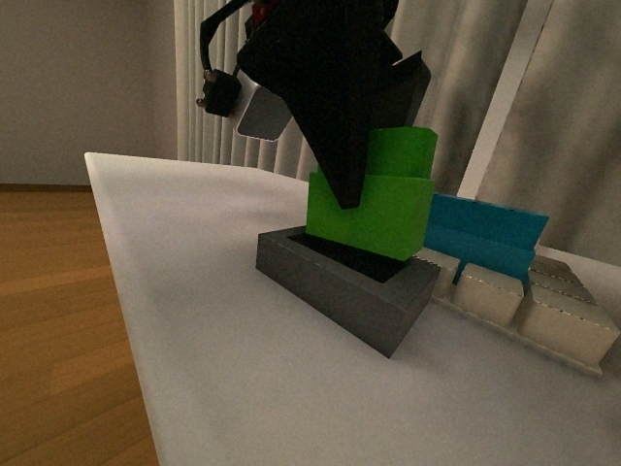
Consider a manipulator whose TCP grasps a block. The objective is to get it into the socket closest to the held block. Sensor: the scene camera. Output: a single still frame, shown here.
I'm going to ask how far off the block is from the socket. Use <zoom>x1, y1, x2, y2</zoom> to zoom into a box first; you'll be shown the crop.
<zoom>250, 60, 500, 310</zoom>
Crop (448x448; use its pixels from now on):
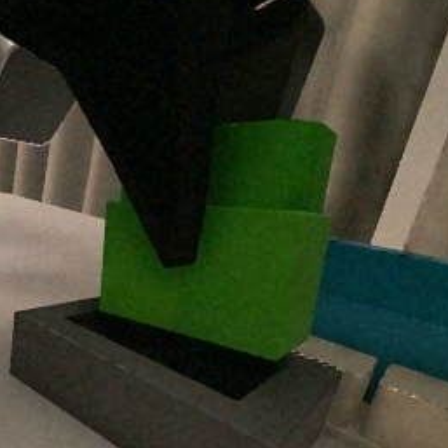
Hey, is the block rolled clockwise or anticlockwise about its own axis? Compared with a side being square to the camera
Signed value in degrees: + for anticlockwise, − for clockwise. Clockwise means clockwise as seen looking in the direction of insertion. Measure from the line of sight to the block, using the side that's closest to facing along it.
-27
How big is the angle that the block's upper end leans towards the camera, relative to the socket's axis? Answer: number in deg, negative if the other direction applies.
-3
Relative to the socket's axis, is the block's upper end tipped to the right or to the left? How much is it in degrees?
6° left
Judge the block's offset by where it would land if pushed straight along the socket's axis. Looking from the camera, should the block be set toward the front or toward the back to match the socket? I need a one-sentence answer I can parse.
It should be set toward the front.
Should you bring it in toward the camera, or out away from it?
In toward the camera
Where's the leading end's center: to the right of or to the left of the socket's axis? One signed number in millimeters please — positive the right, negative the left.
8.3
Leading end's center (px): (197, 324)
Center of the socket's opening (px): (166, 341)
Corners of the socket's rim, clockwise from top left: (63, 317), (122, 304), (281, 368), (238, 401)
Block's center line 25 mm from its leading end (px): (206, 247)
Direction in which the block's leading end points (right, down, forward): [-0.07, 0.97, 0.24]
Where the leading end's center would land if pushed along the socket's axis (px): (192, 344)
